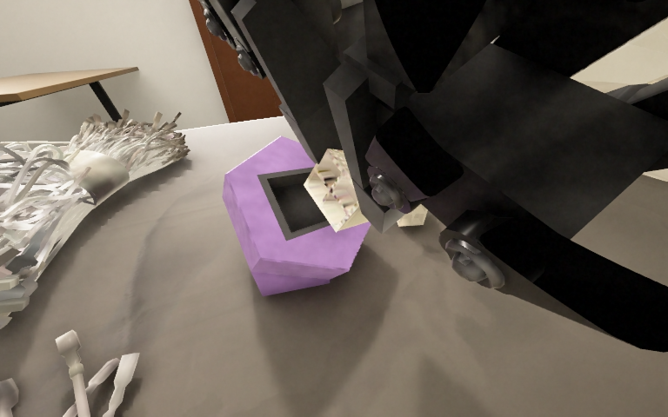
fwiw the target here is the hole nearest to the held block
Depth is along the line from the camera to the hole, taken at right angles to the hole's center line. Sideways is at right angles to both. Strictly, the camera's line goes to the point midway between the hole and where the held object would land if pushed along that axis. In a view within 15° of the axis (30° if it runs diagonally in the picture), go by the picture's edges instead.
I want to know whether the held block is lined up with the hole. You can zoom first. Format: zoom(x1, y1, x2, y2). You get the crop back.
zoom(240, 160, 440, 360)
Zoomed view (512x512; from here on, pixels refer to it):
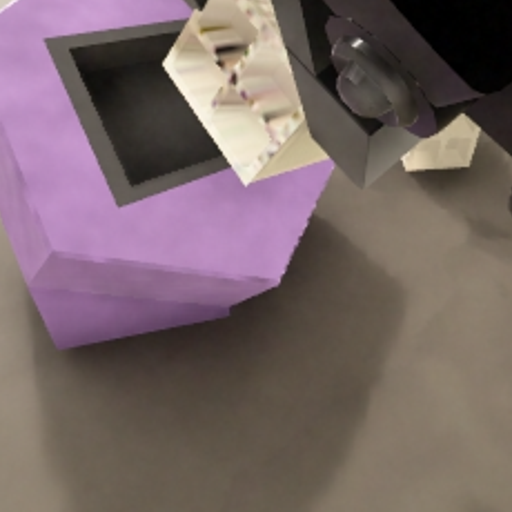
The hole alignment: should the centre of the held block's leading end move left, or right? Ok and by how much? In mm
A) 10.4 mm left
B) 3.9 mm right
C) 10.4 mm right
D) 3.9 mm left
A
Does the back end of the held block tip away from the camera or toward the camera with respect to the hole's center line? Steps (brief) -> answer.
Leading end at [272, 110]
10 mm back along its center line: [319, 52]
If it were straight, that would be at [318, 67]
The difference has a component of 14.5 px away from the camera
At about 5.77 px/mm, that's 14.5 / 5.77 = 2.5 mm
Its back end leans asin(2.5 / 10) = 14° that way, so its leading end points toward the camera
Answer: away
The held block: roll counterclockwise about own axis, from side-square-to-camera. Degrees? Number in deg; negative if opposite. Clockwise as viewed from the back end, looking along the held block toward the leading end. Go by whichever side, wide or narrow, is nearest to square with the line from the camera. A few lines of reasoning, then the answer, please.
Across its leading end, its midline runs from [234, 60] to [313, 165]
Square to the camera, that would run from [217, 66] to [326, 154]
So it's rolled about 25° clockwise
Answer: -25
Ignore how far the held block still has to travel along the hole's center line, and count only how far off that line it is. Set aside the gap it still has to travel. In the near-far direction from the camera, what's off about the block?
It's too near the camera.
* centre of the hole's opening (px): [184, 94]
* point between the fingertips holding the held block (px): [315, 33]
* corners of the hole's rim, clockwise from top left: [68, 48], [225, 24], [285, 133], [130, 186]
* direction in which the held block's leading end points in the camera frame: [-0.50, 0.64, 0.58]
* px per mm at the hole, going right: 6.5
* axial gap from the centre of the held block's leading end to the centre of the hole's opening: 16.8 mm
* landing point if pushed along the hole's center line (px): [214, 164]
